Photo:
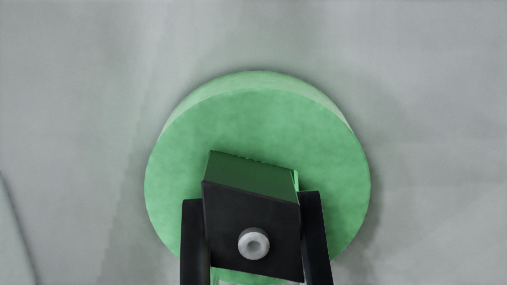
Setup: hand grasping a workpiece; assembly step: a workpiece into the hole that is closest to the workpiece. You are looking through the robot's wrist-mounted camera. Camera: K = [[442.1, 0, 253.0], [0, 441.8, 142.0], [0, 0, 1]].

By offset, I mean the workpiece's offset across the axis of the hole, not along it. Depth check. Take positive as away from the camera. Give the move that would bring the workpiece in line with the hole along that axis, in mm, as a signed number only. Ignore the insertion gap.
+2.6
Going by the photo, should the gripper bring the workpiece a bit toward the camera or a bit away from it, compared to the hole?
A bit away from the camera, 2.6 mm.
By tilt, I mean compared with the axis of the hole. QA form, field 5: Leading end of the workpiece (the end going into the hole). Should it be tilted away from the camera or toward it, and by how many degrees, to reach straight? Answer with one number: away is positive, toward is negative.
-6°
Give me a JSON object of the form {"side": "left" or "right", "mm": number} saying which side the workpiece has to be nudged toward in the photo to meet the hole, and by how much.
{"side": "right", "mm": 1.1}
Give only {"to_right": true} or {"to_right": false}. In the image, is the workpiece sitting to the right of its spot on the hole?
{"to_right": false}
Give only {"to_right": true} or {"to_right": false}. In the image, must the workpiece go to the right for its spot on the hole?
{"to_right": true}
